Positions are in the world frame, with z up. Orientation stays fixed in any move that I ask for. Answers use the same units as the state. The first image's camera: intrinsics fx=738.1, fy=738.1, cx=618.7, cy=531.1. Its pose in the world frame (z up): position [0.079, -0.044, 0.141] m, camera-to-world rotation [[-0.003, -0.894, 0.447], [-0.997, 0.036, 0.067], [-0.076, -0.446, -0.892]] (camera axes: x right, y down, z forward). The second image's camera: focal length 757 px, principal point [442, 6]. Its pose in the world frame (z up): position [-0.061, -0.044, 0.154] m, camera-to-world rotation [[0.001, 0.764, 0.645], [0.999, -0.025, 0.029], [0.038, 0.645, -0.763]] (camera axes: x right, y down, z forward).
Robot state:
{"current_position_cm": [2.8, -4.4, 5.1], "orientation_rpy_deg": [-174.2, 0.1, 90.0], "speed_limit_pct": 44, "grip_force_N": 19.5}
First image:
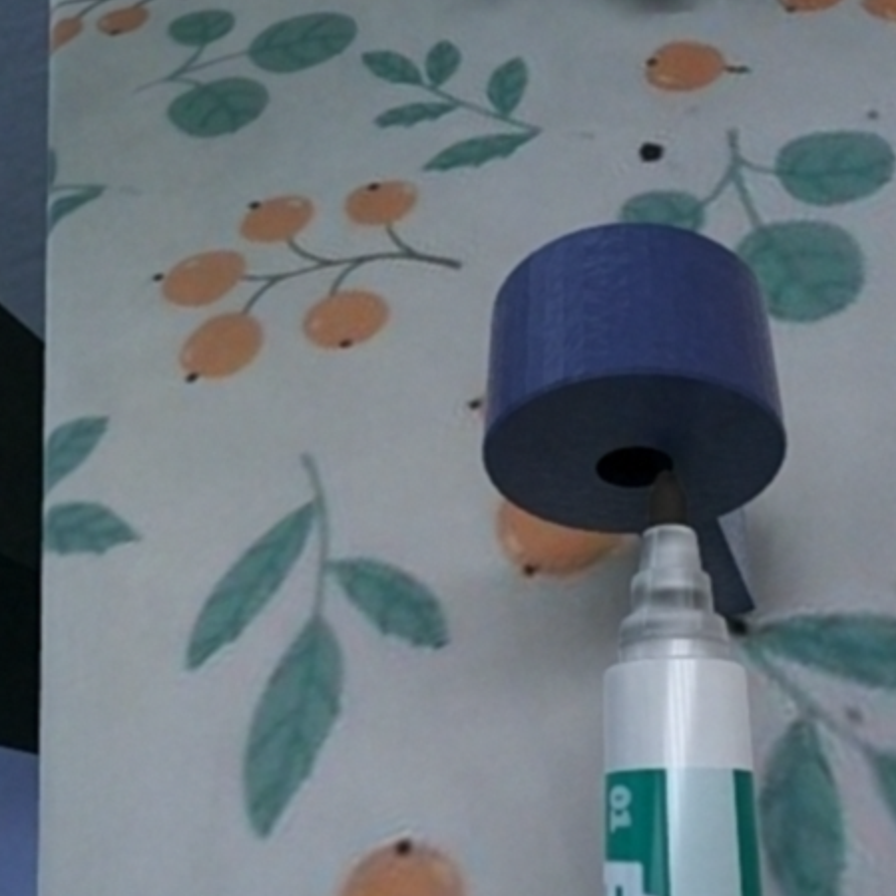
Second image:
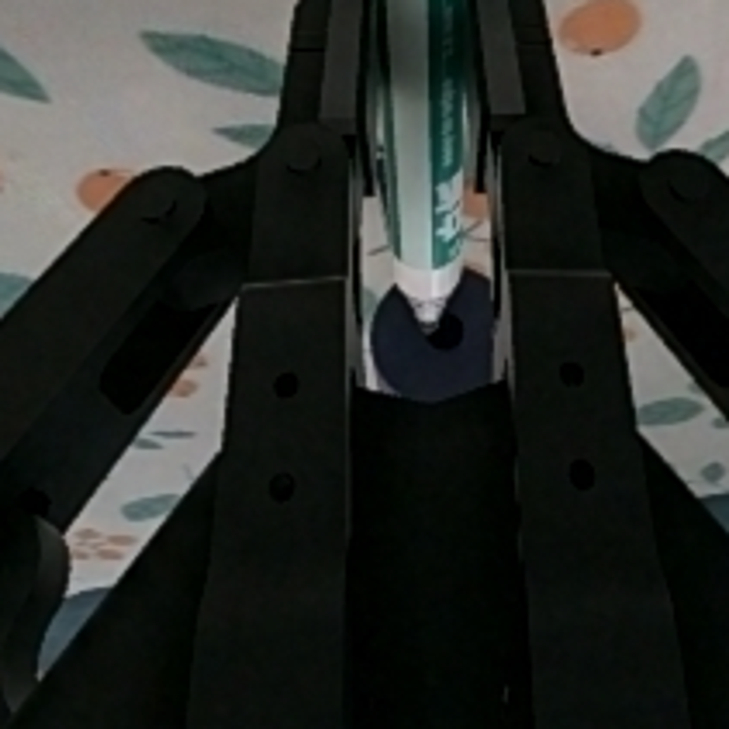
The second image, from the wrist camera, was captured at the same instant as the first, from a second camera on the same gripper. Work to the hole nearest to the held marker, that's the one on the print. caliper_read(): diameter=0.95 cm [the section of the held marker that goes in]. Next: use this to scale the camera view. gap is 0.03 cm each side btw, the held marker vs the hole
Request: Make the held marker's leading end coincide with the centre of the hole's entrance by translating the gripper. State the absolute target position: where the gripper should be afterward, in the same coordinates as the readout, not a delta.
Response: [2.9, -4.0, 5.1]

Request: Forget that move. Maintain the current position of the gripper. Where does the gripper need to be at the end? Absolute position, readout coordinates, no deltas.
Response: [2.8, -4.4, 5.1]
